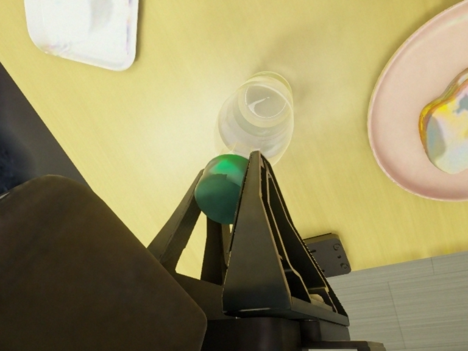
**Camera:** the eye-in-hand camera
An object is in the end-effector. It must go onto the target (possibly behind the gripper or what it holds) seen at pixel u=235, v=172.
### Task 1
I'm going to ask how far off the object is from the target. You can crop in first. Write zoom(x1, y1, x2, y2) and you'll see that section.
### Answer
zoom(180, 140, 280, 240)
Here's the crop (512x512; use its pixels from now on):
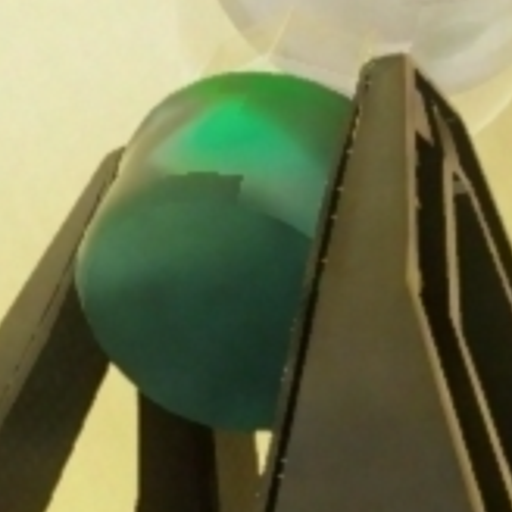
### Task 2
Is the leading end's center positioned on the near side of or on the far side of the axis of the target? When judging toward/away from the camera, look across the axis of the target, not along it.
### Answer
Far side
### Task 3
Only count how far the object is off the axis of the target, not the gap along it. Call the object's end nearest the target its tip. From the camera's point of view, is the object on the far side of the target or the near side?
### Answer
The far side
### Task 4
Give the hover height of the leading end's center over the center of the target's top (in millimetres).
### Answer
5.2 mm
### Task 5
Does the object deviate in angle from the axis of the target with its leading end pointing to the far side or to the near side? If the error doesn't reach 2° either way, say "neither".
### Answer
Near side
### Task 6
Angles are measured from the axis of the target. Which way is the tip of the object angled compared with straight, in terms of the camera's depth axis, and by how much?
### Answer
Toward the camera, 8°
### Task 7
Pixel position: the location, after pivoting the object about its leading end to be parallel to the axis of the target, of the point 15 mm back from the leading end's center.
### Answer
(242, 281)
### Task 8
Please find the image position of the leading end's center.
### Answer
(272, 207)
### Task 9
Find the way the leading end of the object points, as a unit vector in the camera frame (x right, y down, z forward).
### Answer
[0.22, -0.55, 0.80]
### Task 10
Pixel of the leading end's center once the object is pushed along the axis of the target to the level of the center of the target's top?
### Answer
(281, 185)
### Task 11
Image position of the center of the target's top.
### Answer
(286, 165)
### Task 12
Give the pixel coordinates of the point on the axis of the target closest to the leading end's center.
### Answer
(277, 187)
